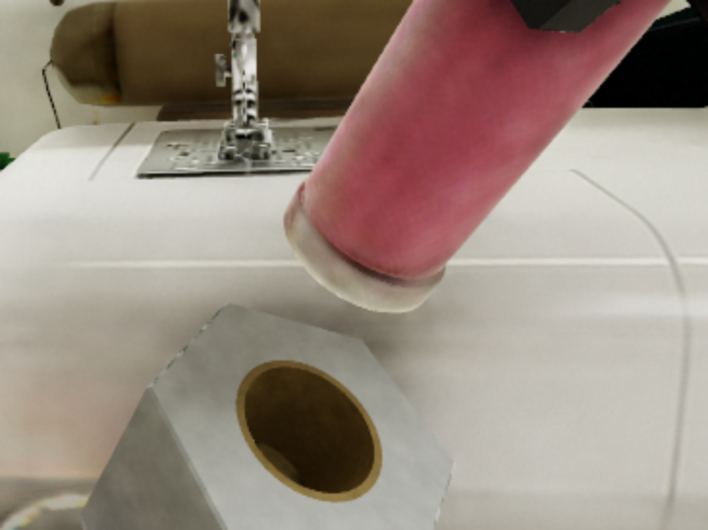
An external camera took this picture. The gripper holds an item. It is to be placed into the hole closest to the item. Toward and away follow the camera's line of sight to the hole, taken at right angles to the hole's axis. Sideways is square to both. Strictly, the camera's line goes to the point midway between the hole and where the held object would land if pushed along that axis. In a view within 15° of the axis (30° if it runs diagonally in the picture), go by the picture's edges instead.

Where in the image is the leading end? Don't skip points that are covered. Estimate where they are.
[355, 250]
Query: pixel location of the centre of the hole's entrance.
[310, 425]
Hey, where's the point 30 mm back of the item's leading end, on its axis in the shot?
[504, 44]
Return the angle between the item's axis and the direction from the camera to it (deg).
57 degrees
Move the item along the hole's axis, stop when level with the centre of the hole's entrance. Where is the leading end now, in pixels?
[248, 405]
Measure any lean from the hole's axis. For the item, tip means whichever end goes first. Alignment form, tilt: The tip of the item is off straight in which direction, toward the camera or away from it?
The tip is off straight by 2° away from the camera.
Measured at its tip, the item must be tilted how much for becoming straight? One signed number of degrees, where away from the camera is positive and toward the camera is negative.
-2°
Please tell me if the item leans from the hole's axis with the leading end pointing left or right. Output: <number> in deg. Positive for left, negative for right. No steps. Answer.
1
